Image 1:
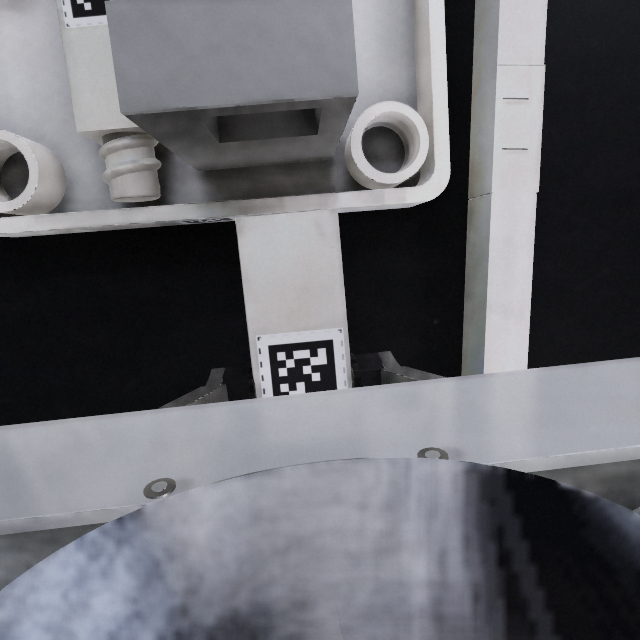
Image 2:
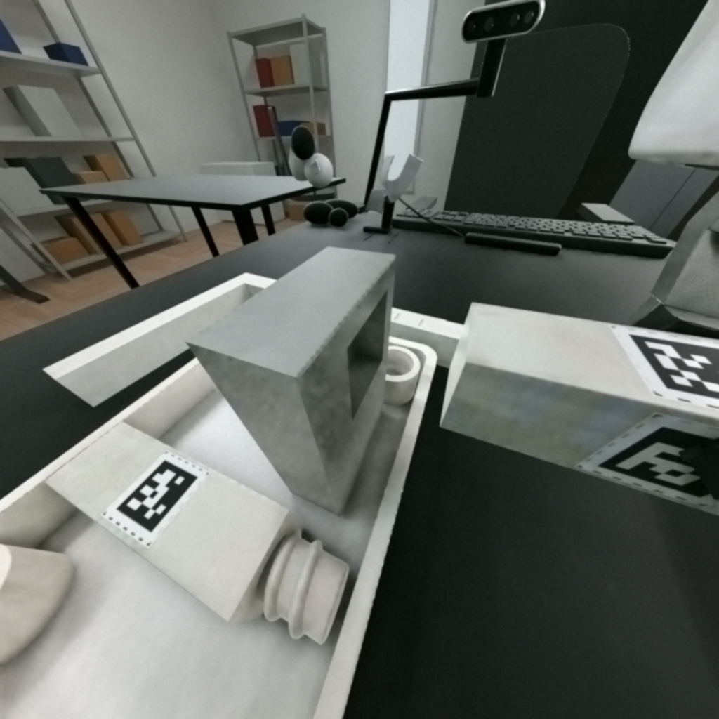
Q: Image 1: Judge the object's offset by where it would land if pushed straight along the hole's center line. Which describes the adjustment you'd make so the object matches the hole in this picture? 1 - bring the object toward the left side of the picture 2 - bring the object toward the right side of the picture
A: 1
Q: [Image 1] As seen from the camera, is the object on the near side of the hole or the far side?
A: near
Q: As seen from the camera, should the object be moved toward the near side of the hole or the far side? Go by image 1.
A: far
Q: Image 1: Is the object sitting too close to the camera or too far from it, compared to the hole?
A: Too close
